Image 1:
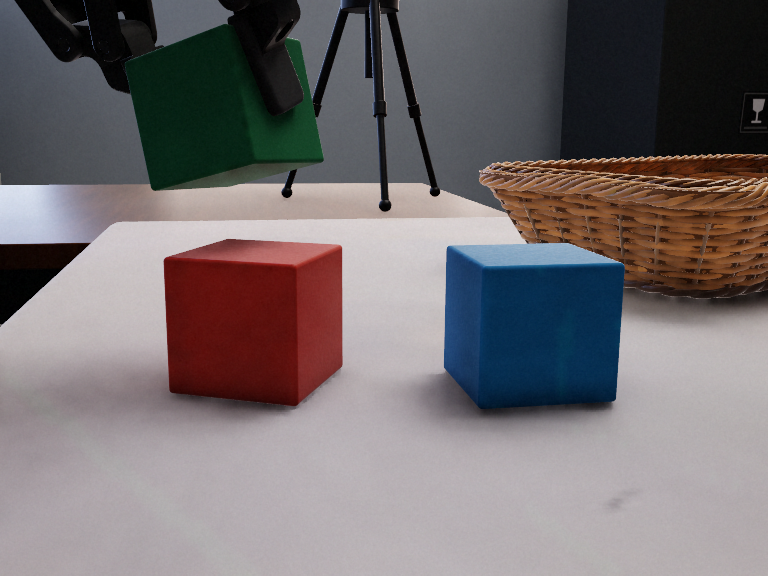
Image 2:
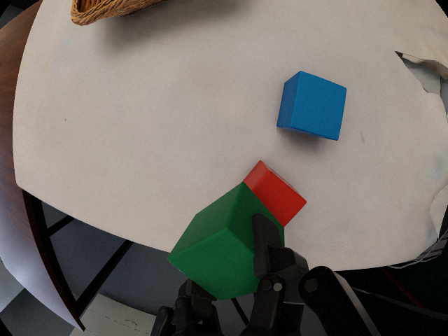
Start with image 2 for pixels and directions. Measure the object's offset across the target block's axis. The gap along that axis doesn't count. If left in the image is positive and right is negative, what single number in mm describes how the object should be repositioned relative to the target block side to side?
-28 mm
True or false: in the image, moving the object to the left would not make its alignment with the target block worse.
False
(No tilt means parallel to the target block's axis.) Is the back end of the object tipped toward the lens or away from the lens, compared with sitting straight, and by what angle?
Away from the lens, 4°
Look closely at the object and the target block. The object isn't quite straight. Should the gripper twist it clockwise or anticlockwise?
anticlockwise
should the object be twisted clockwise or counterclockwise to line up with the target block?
counterclockwise
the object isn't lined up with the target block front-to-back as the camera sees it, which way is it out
forward, toward the camera
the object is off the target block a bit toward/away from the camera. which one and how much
toward, 9 mm
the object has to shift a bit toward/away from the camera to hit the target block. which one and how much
away, 9 mm
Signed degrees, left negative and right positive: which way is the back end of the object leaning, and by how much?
-14°
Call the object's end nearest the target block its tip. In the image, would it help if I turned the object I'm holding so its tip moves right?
No
